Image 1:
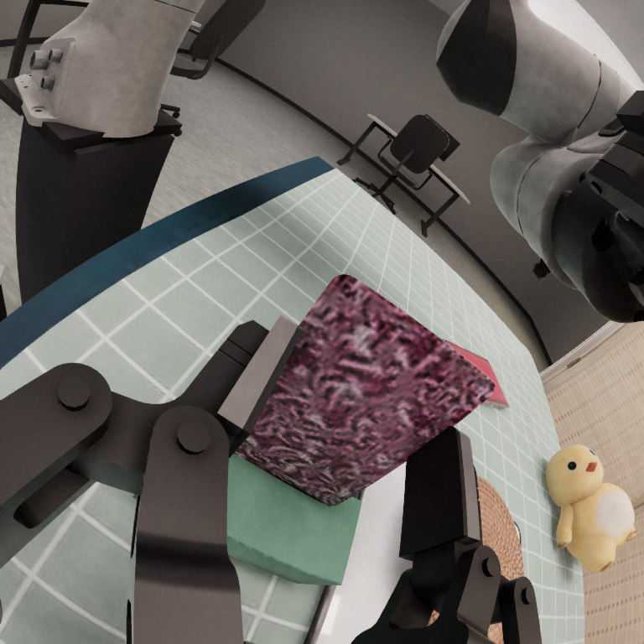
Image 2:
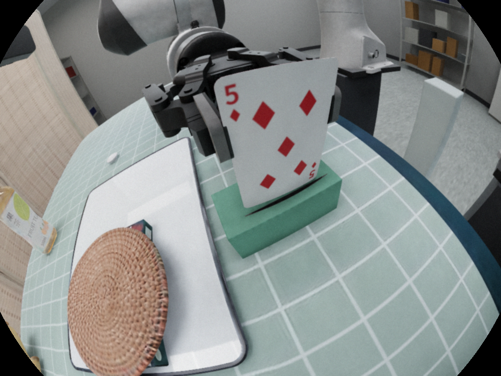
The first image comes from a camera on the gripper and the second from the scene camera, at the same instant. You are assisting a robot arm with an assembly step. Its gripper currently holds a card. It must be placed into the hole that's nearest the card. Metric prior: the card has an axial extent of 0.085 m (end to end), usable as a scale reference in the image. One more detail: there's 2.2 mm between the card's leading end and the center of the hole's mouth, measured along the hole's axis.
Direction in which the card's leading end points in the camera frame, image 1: [-0.54, 0.70, 0.47]

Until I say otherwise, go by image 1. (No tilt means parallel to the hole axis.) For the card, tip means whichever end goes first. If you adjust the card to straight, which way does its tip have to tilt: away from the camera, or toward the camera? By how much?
Away from the camera, 4 degrees

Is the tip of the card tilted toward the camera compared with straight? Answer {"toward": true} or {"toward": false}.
{"toward": true}
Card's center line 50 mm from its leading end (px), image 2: (286,134)
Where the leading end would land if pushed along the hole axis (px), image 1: (273,478)
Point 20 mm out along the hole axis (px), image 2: (287,175)
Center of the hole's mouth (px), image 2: (289,195)
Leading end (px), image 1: (276,477)

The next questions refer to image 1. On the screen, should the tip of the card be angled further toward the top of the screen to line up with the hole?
Yes
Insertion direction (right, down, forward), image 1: [-0.57, 0.58, 0.58]
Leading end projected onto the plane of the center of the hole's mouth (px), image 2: (283,195)

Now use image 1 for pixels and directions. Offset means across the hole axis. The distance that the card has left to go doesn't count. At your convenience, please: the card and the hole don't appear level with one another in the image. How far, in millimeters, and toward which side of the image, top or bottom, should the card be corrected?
Toward the top, 4 mm

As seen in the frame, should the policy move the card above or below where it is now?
Above
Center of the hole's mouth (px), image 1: (268,469)
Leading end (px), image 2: (283,193)

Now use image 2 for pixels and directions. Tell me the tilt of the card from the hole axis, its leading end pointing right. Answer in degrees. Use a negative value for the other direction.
-7
